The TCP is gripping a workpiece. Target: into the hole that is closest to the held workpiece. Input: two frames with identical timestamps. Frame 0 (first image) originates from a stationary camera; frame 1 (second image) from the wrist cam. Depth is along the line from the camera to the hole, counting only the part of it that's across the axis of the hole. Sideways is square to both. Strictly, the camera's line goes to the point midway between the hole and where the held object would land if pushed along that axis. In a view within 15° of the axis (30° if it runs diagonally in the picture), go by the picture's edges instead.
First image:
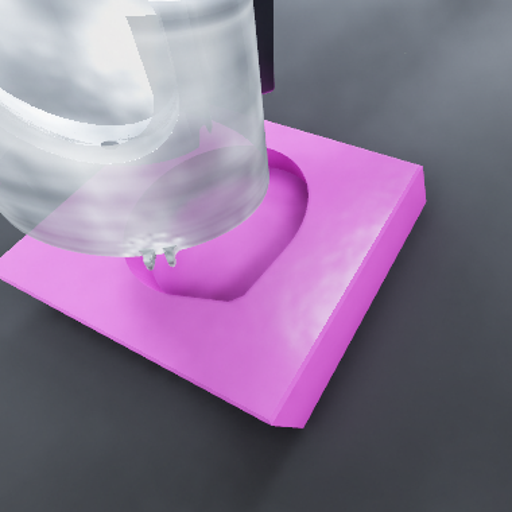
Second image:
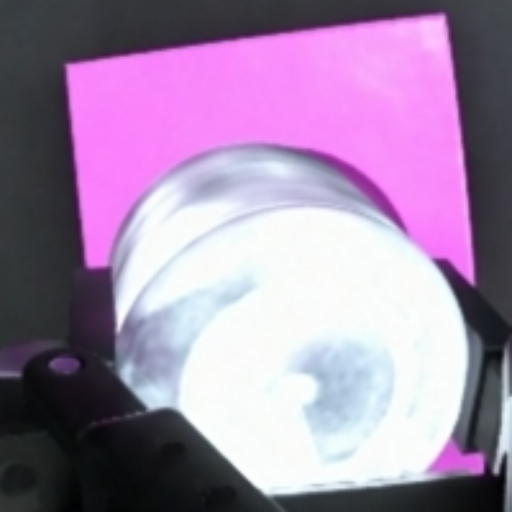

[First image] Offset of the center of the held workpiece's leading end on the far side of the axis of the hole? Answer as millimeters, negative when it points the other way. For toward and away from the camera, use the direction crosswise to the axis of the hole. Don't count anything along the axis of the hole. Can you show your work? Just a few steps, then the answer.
Leading end at (150, 176), hole at (218, 216)
Gap along the axis ≈ 21.9 mm
Pushed straight in, it lands at (203, 223)
Its miss has a component of 3.1 px farther from the camera
Scale that way ≈ 2.24 px/mm
Offset = 3.1 / 2.24 = 1.4 mm
So: +1.4
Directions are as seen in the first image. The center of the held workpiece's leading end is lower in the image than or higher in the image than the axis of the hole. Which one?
Lower
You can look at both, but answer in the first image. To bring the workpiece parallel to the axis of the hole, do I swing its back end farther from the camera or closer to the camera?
Farther
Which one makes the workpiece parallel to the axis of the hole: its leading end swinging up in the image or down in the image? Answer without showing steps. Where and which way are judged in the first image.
Up
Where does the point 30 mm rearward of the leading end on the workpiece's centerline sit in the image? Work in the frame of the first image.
(100, 60)
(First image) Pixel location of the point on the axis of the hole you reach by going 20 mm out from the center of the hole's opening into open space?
(174, 173)
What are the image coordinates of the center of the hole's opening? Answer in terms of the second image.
(275, 289)
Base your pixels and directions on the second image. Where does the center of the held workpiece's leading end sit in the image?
(240, 292)
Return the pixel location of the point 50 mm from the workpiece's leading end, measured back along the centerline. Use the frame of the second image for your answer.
(287, 402)
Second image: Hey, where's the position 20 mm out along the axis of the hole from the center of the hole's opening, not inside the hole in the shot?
(263, 301)
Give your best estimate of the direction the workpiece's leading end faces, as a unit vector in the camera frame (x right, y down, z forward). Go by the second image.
[-0.04, -0.24, 0.97]
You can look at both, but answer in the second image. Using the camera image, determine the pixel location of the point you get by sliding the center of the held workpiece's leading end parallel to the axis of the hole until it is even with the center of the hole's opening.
(257, 279)
